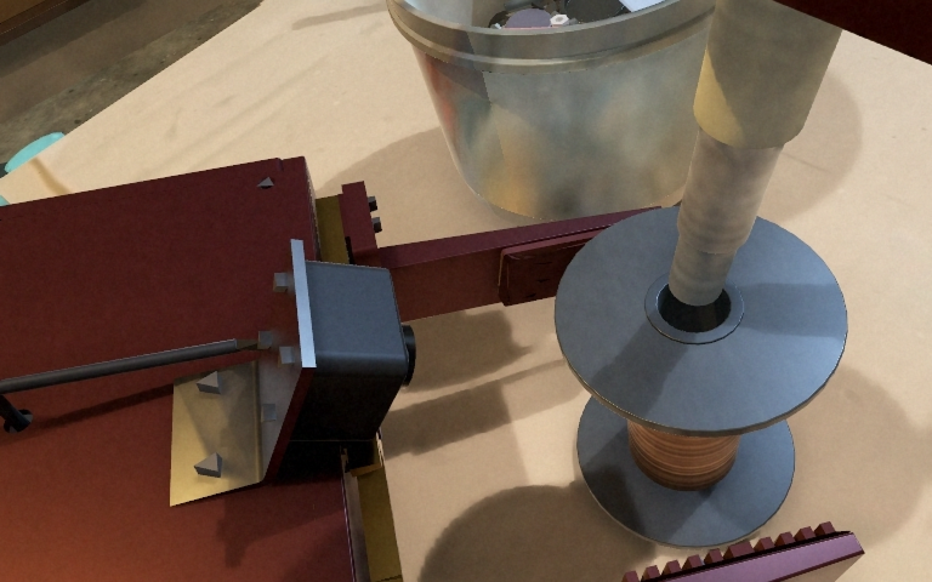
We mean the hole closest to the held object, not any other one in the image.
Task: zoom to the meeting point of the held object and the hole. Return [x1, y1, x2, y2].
[580, 160, 820, 400]
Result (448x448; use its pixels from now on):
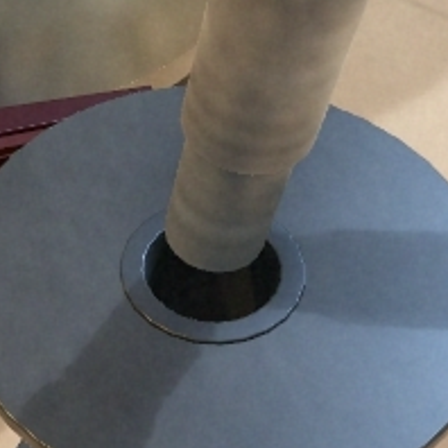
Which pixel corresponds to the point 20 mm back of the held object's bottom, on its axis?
[250, 115]
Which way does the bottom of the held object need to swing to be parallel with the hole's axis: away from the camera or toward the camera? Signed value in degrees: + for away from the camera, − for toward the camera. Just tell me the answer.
-4
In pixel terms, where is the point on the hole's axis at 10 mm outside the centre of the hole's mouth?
[216, 208]
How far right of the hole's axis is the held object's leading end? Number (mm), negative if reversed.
-0.1
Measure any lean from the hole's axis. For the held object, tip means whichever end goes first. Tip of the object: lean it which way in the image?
Right
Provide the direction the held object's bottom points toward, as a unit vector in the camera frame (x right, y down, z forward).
[0.10, 0.54, 0.83]
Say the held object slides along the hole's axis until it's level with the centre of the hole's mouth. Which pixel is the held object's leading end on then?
[210, 268]
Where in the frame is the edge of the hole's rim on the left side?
[144, 262]
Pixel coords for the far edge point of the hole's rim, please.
[215, 217]
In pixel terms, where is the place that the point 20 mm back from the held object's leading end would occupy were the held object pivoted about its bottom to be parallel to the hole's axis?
[223, 102]
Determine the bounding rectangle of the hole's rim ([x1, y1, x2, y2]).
[144, 217, 279, 321]
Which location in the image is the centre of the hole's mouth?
[211, 267]
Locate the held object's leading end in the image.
[212, 236]
